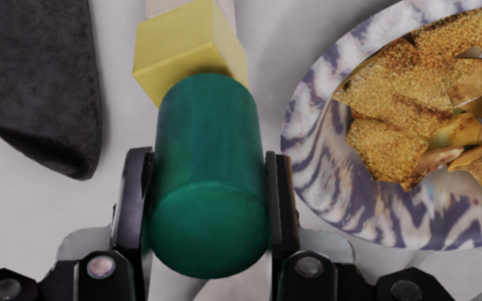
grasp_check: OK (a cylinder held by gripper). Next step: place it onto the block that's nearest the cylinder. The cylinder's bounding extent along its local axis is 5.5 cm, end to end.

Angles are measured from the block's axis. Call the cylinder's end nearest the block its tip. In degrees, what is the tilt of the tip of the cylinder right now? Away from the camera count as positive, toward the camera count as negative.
+14°
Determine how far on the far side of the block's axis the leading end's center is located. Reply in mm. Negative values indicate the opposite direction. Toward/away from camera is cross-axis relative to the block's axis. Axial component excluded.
-4.6
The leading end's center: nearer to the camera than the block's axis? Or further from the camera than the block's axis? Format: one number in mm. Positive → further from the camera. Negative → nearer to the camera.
-4.6
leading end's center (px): (208,116)
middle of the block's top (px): (192,89)
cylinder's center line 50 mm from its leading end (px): (206,216)
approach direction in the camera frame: [0.01, -0.68, 0.73]
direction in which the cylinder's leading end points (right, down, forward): [0.00, -0.49, 0.87]
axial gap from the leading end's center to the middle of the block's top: 17.1 mm
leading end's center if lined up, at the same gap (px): (190,126)
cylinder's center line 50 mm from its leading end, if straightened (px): (204,250)
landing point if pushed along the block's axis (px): (208,79)
